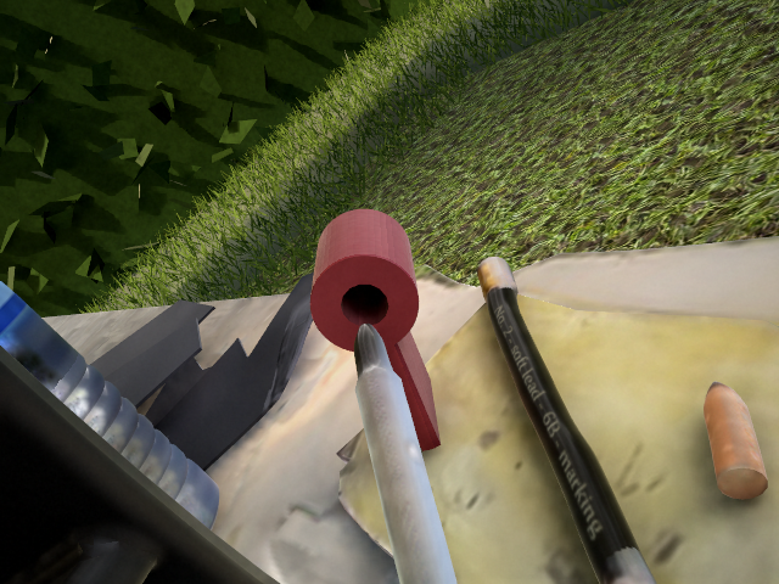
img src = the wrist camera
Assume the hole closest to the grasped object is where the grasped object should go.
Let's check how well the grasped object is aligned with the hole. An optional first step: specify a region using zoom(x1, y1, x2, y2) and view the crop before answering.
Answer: zoom(200, 210, 430, 440)
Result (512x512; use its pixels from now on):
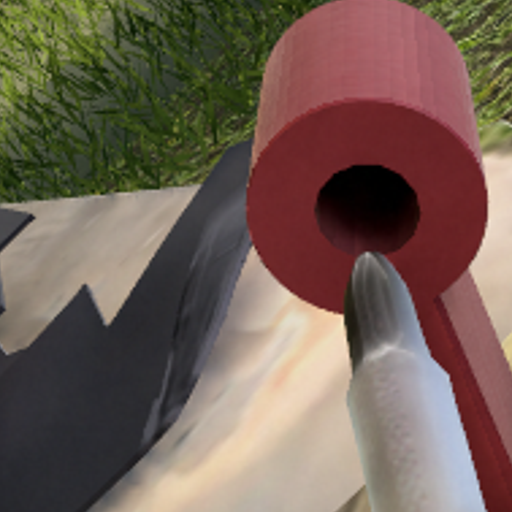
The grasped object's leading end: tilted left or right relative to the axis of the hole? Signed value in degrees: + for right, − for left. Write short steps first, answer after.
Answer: Leading end at (370, 263)
30 mm back along its center line: (410, 438)
If it were straight, that would be at (372, 411)
The difference has a component of 38.0 px right
At about 10.85 px/mm, that's 38.0 / 10.85 = 3.5 mm
Its tail end leans asin(3.5 / 30) = 7° that way, so its leading end points left
Final answer: -7
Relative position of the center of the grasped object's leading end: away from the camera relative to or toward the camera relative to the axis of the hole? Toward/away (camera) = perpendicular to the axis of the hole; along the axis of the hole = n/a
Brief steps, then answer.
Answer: Leading end at (370, 263), hole at (367, 212)
Gap along the axis ≈ 18.6 mm
Pushed straight in, it lands at (369, 191)
Its miss has a component of 20.4 px toward the camera
Scale that way ≈ 7.73 px/mm
Offset = 20.4 / 7.73 = 2.6 mm
Final answer: Toward
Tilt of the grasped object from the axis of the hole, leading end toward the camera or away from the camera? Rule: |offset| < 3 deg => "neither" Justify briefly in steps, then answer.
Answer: Leading end at (370, 263)
30 mm back along its center line: (410, 438)
If it were straight, that would be at (372, 411)
The difference has a component of 29.6 px away from the camera
At about 9.28 px/mm, that's 29.6 / 9.28 = 3.2 mm
Its tail end leans asin(3.2 / 30) = 6° that way, so its leading end points toward the camera
Final answer: Toward
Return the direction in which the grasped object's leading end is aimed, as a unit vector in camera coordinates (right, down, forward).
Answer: [-0.15, -0.50, 0.85]
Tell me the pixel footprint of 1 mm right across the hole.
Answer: 8.5
